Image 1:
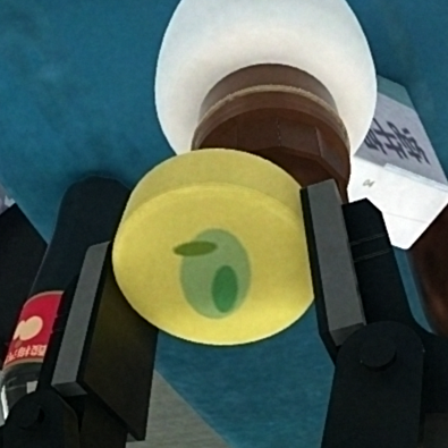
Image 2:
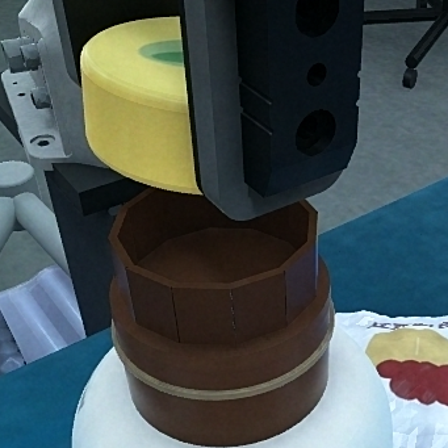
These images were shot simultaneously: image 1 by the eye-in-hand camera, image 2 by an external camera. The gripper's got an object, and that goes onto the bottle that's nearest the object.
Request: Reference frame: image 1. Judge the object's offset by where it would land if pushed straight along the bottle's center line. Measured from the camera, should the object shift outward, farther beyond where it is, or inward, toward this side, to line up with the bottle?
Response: Outward
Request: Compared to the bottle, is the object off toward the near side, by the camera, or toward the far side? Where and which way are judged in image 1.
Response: Toward the near side, 2.2 mm.
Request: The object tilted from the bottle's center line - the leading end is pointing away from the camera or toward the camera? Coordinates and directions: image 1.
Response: Away
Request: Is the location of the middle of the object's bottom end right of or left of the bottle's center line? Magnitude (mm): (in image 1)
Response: Left, 11.6 mm
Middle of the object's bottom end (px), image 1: (220, 230)
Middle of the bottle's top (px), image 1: (274, 209)
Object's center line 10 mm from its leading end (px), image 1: (217, 260)
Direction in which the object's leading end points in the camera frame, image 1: [0.01, -0.44, 0.90]
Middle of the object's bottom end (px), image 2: (210, 141)
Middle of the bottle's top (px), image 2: (215, 224)
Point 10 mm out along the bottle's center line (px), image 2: (210, 171)
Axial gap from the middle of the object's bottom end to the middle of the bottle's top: 8.9 mm
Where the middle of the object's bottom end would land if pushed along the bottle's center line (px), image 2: (215, 186)
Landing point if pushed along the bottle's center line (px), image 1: (221, 202)
